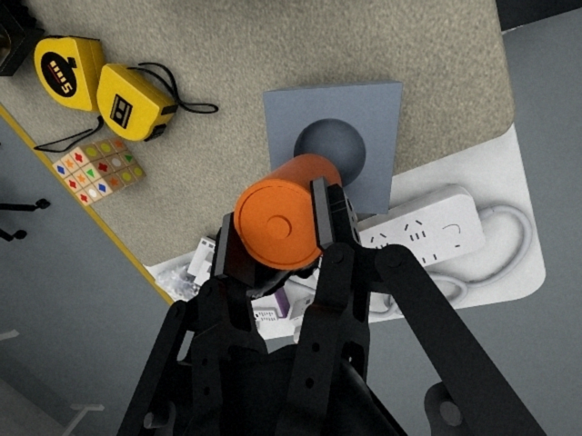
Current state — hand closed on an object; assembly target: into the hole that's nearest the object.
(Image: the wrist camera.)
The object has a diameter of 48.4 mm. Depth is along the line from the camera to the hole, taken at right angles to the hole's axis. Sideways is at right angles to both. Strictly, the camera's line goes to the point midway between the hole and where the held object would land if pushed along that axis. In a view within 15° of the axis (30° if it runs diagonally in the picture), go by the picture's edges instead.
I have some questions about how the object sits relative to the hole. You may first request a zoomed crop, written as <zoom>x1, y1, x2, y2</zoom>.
<zoom>160, 40, 410, 290</zoom>
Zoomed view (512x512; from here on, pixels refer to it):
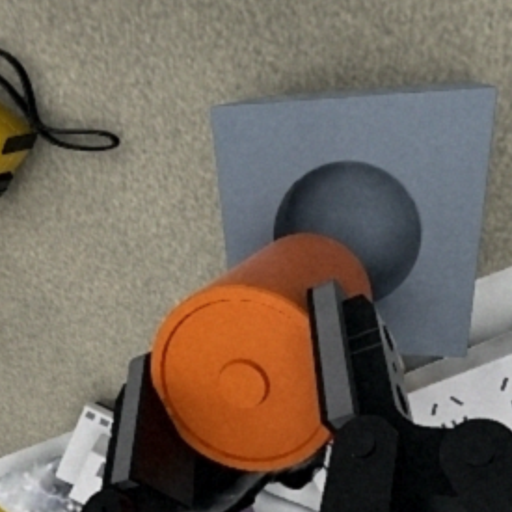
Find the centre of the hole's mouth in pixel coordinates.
(344, 239)
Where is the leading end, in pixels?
(306, 298)
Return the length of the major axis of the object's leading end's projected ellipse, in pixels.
129
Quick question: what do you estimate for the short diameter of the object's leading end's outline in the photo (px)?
123
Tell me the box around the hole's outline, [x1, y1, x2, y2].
[274, 161, 420, 306]
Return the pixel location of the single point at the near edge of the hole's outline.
(378, 167)
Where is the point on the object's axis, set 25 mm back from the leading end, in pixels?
(291, 318)
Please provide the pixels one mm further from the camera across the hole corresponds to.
2.8
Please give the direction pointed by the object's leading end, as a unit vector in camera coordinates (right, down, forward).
[0.25, -0.37, 0.89]
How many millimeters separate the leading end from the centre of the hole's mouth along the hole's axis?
5.7 mm
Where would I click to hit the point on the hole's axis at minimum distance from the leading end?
(342, 243)
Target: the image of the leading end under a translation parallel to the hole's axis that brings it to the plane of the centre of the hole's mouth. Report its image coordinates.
(308, 293)
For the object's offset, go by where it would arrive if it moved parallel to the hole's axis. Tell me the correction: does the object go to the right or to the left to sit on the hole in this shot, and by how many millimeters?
To the right, 3.5 millimeters
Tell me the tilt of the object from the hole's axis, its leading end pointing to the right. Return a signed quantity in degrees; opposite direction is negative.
+3
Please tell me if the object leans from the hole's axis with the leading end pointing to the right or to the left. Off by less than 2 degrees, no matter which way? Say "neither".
Right
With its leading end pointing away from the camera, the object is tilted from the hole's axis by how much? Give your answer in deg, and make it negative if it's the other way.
+6
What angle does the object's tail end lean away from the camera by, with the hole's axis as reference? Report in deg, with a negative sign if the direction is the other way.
-6
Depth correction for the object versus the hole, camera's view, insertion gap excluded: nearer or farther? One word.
nearer
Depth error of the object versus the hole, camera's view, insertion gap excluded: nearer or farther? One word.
farther
